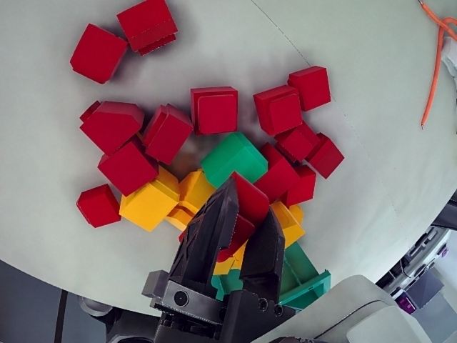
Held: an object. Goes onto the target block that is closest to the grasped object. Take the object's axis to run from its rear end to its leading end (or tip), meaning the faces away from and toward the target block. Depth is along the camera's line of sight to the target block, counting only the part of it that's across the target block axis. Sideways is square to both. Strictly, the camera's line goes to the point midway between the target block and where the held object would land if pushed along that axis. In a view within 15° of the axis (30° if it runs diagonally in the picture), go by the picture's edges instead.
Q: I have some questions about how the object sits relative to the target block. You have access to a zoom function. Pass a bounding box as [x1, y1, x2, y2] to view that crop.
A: [130, 100, 320, 290]
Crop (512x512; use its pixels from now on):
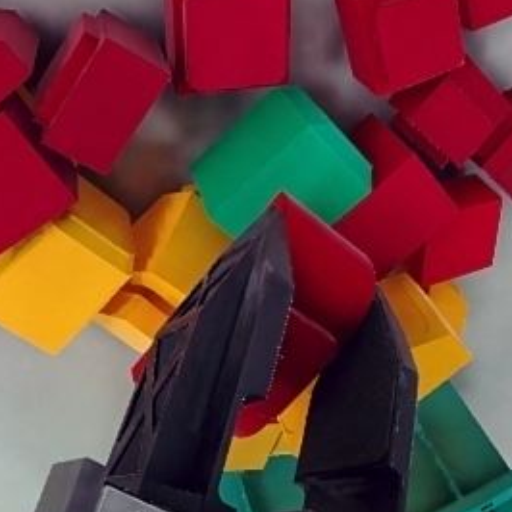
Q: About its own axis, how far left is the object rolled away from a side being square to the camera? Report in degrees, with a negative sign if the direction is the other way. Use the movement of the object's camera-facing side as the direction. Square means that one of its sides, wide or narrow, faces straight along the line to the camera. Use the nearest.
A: 31
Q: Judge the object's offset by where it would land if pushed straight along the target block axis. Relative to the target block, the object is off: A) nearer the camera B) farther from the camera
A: B
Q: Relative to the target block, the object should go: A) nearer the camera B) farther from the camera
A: A
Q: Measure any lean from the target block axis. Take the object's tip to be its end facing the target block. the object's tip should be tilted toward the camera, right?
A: yes
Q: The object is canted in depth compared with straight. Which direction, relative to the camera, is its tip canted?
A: Away from the camera
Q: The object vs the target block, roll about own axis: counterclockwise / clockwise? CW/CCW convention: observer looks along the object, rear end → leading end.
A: counterclockwise
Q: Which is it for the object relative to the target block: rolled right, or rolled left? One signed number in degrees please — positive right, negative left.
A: -6
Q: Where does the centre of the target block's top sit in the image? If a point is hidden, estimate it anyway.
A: (294, 201)
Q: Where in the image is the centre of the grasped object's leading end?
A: (248, 314)
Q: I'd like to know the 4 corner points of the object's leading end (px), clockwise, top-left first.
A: (281, 189), (366, 256), (220, 418), (130, 368)
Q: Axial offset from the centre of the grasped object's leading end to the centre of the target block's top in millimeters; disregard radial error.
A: 22.3 mm
